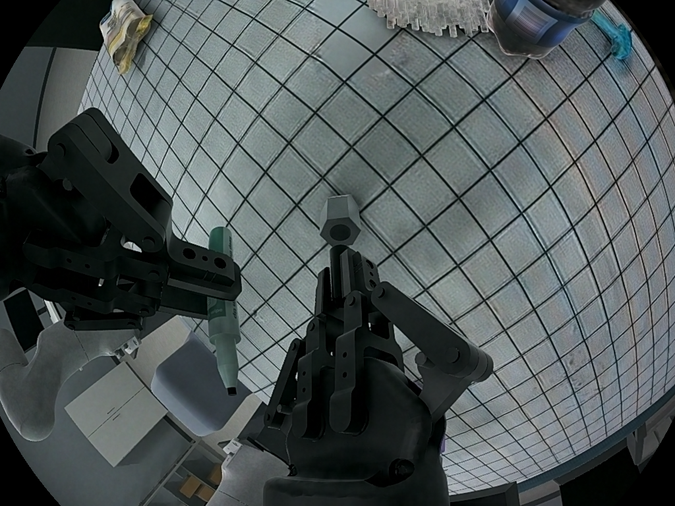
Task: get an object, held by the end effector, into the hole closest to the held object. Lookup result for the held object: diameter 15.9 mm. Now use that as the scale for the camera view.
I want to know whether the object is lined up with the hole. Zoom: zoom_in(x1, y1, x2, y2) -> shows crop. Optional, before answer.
zoom_in(250, 200, 390, 340)
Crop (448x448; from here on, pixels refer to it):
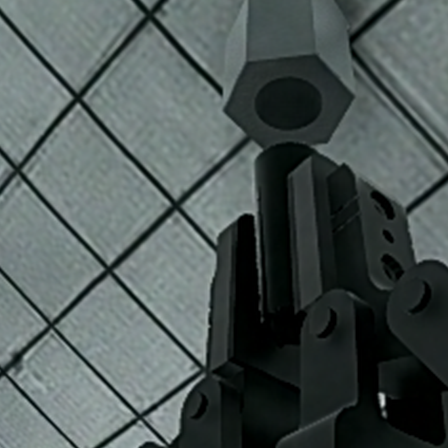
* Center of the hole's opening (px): (288, 104)
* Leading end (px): (288, 167)
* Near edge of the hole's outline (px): (287, 76)
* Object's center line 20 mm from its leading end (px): (293, 237)
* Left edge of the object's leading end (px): (252, 169)
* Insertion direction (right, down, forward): [-0.01, -0.69, 0.73]
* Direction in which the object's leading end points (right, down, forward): [-0.04, -0.69, 0.72]
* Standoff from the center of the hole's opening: 0.025 m
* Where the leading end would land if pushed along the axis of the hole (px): (286, 96)

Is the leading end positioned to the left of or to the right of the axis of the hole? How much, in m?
0.000 m

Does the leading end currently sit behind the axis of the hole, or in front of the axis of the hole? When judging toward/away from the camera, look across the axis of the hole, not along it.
In front
